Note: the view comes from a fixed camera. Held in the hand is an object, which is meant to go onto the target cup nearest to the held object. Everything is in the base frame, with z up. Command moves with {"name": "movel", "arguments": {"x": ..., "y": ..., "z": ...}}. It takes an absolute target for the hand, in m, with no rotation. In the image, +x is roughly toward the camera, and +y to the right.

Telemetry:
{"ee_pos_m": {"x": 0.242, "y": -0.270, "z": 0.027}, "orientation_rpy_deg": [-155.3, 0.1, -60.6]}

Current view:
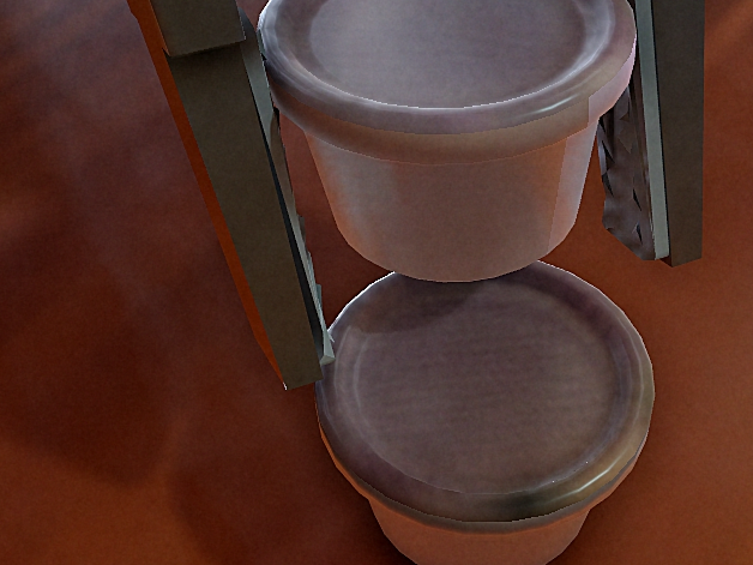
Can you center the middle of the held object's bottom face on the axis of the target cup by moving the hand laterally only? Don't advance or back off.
{"name": "movel", "arguments": {"x": 0.261, "y": -0.264, "z": 0.027}}
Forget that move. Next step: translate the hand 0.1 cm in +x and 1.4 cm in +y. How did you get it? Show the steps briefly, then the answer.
Now at {"x": 0.242, "y": -0.270, "z": 0.027}
Move by {"x": 0.001, "y": 0.014, "z": 0.000}
x: 0.242 + 0.001 = 0.243
y: -0.270 + 0.014 = -0.256
z: 0.027 + 0.000 = 0.027
=> {"name": "movel", "arguments": {"x": 0.243, "y": -0.256, "z": 0.027}}
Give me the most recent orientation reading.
[-155.3, 0.1, -60.6]
